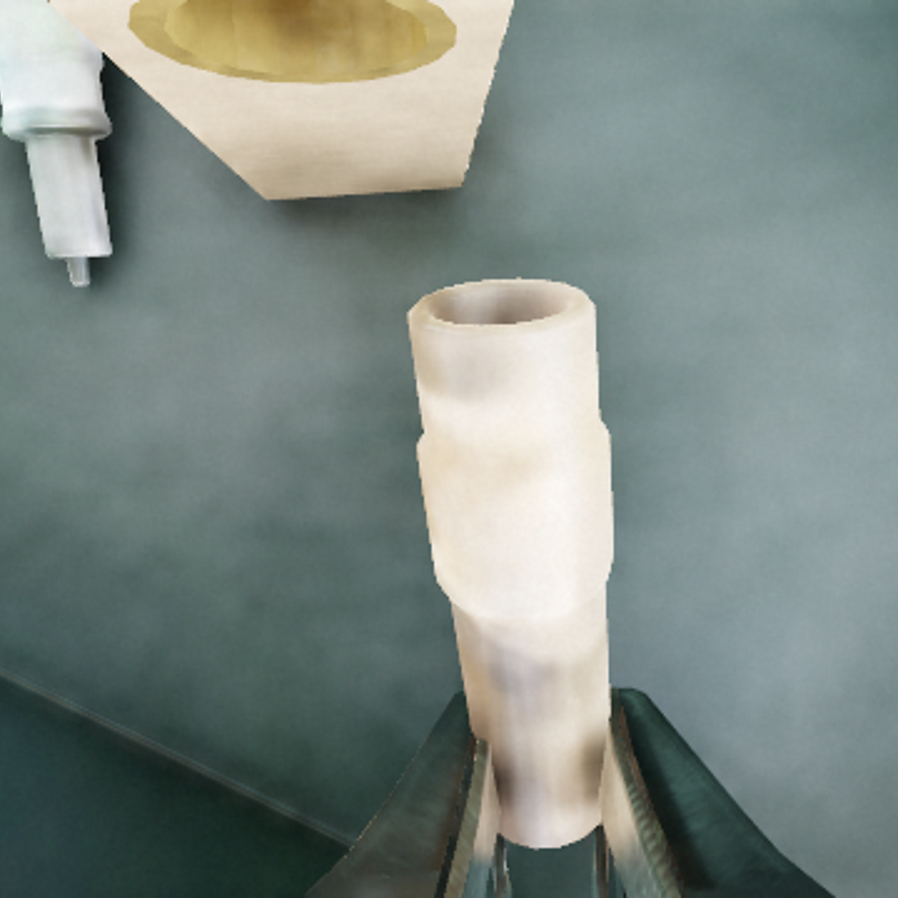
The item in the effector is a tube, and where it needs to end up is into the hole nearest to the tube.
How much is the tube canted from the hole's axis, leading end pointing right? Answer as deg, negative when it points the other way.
-2
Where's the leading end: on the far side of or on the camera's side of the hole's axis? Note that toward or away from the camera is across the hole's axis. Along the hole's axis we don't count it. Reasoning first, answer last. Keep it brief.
Leading end at (499, 295), hole at (302, 37)
Gap along the axis ≈ 20.4 mm
Pushed straight in, it lands at (476, 21)
Its miss has a component of 7.2 px towards the camera
Scale that way ≈ 4.65 px/mm
Offset = 7.2 / 4.65 = 1.5 mm
=> camera's side
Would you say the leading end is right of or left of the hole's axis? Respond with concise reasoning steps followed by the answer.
Leading end at (499, 295), hole at (302, 37)
Gap along the axis ≈ 20.4 mm
Pushed straight in, it lands at (476, 21)
Its miss has a component of 174.9 px right
Scale that way ≈ 13.36 px/mm
Offset = 174.9 / 13.36 = 13.1 mm
=> right
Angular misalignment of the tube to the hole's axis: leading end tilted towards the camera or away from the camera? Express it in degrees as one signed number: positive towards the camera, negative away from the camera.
19
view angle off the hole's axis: 72 deg
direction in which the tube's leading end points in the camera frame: [-0.08, -0.89, -0.45]
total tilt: 19 deg
